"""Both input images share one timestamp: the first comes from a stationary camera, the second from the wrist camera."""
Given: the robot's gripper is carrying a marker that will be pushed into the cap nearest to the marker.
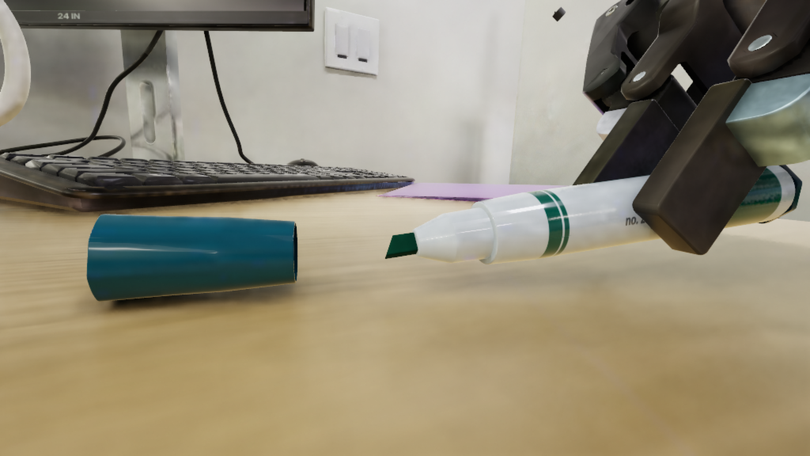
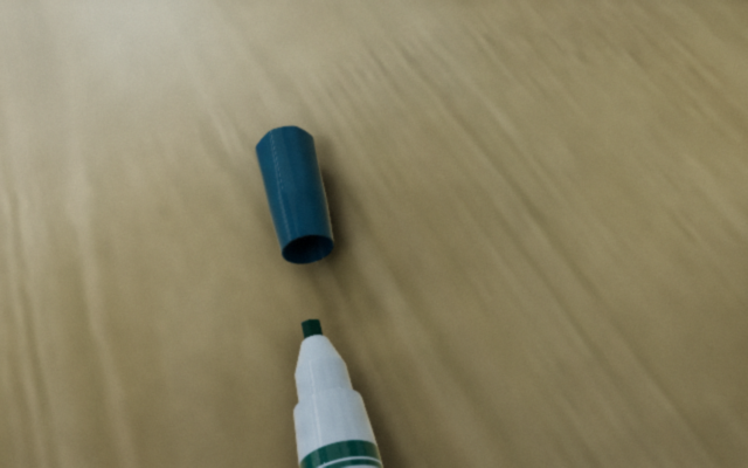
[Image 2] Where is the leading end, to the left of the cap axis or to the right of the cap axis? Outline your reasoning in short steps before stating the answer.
Leading end at [308, 318], cap at [308, 249]
Gap along the axis ≈ 19.4 mm
Pushed straight in, it lands at [294, 253]
Its miss has a component of 14.5 px to the left
Scale that way ≈ 3.88 px/mm
Offset = 14.5 / 3.88 = 3.7 mm
Answer: Left
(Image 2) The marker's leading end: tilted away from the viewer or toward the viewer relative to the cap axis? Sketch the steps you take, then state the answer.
Leading end at [308, 318]
30 mm back along its center line: [331, 430]
If it were straight, that would be at [333, 436]
The difference has a component of 5.5 px toward the viewer
At about 1.48 px/mm, that's 5.5 / 1.48 = 3.7 mm
Its tail end leans asin(3.7 / 30) = 7° that way, so its leading end points away from the viewer
Answer: Away
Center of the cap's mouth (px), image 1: [295, 252]
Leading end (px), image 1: [384, 251]
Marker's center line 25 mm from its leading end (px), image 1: [483, 236]
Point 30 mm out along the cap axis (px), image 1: [423, 248]
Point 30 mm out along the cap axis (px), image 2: [331, 353]
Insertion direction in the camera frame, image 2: [-0.23, -0.81, 0.53]
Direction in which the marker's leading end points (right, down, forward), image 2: [-0.23, -0.74, 0.63]
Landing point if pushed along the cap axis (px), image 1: [294, 254]
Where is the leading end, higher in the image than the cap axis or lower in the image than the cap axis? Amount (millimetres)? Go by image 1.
0.5 mm lower
